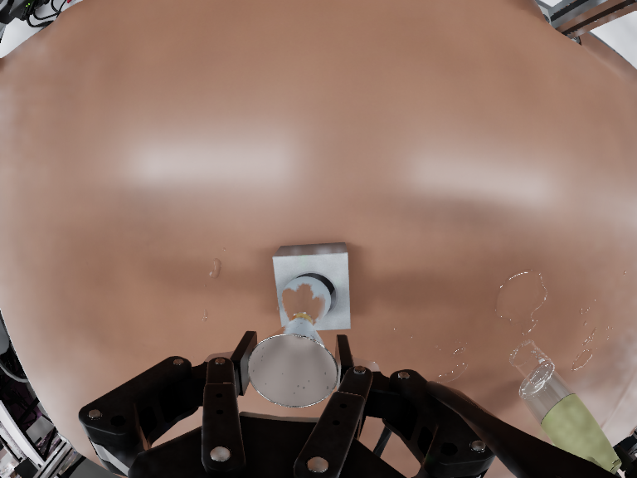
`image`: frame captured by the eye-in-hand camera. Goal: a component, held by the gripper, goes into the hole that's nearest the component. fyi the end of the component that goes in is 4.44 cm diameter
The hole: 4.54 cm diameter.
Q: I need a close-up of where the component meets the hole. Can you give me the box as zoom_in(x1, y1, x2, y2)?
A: zoom_in(230, 210, 450, 430)
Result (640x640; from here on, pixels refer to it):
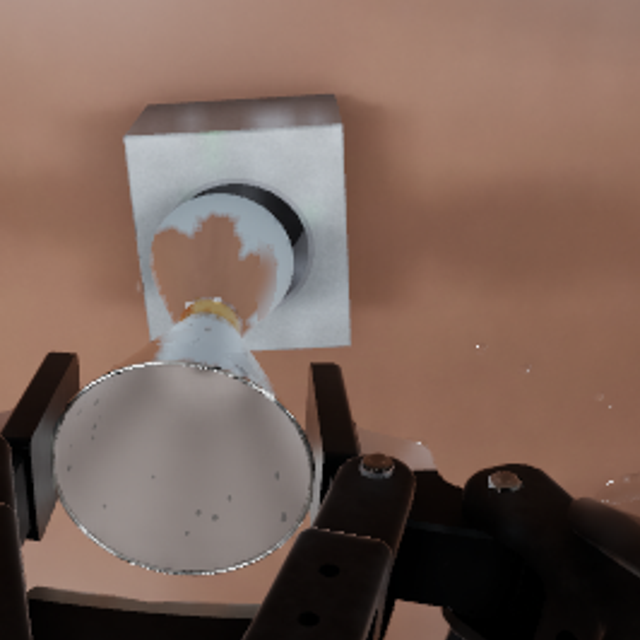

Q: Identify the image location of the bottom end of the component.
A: (221, 262)

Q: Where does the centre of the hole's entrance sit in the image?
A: (237, 250)

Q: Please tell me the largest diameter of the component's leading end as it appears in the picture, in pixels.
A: 144

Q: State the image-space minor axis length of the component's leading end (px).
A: 134

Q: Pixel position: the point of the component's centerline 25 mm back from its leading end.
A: (215, 292)

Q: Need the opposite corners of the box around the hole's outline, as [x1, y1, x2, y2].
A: [167, 183, 308, 312]

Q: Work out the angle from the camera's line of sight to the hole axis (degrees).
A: 24

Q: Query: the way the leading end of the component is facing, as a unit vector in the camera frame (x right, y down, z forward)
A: [0.02, -0.12, 0.99]

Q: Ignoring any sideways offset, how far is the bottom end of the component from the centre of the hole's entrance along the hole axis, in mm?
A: 10.0 mm

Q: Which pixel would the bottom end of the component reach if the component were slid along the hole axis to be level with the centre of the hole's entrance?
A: (224, 249)

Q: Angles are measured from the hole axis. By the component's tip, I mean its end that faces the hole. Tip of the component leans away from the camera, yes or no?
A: Yes

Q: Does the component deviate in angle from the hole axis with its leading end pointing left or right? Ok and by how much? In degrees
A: 0 degrees
